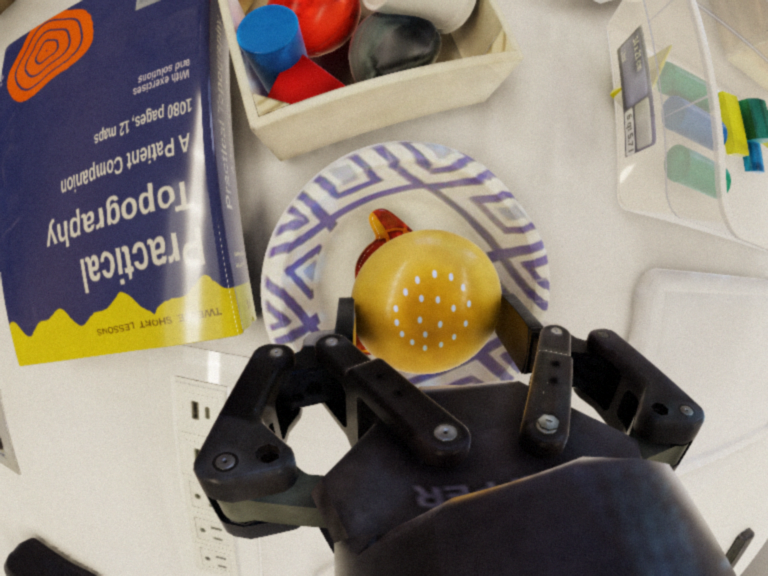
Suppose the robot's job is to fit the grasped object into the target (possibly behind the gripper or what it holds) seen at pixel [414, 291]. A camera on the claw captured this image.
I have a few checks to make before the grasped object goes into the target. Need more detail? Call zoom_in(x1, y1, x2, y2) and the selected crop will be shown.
zoom_in(200, 40, 630, 470)
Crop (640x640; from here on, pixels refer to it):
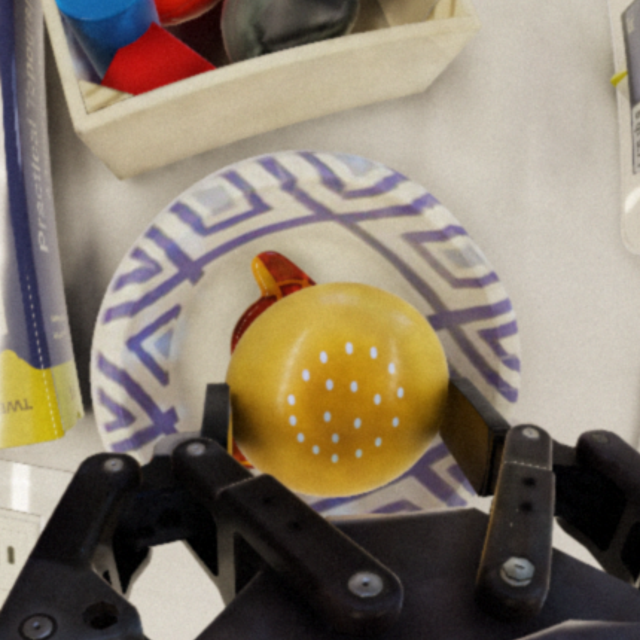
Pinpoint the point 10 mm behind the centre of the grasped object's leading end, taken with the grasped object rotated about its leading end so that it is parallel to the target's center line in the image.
[344, 399]
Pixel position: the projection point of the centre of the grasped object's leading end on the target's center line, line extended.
[323, 378]
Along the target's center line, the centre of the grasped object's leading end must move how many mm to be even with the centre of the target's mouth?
Unclear when looking along the axis: probably 0 to 19 mm. A look from the side would settle it.
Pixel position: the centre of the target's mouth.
[319, 374]
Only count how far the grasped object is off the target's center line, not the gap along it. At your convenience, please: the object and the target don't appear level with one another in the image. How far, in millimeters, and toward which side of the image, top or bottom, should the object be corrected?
Toward the top, 5.1 mm
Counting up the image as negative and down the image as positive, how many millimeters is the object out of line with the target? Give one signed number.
+5.1 mm
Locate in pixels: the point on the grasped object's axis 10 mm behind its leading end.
[344, 406]
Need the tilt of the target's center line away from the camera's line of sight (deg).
11
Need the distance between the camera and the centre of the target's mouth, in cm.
18.0 cm
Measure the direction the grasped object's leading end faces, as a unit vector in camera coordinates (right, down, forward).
[-0.07, -0.33, 0.94]
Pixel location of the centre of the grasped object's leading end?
[338, 394]
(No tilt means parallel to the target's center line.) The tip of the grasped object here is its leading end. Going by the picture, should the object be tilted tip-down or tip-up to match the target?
tip-down
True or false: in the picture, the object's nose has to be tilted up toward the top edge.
False
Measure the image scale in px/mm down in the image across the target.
3.0
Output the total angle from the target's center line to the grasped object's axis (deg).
13
